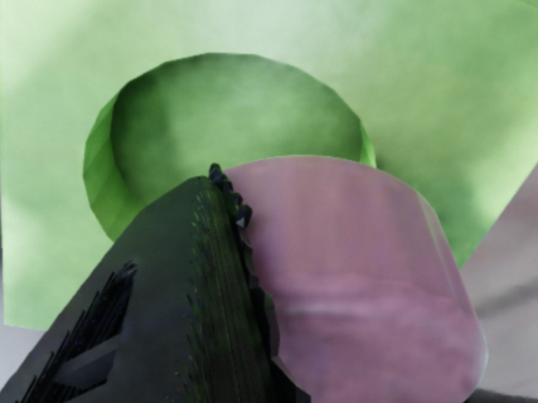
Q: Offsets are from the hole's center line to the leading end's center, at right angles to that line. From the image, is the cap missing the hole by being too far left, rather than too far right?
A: No
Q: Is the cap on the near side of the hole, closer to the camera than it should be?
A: No
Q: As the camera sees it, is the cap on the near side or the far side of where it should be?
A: the far side
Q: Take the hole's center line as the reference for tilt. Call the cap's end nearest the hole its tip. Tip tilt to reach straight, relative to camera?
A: 10° away from the camera.
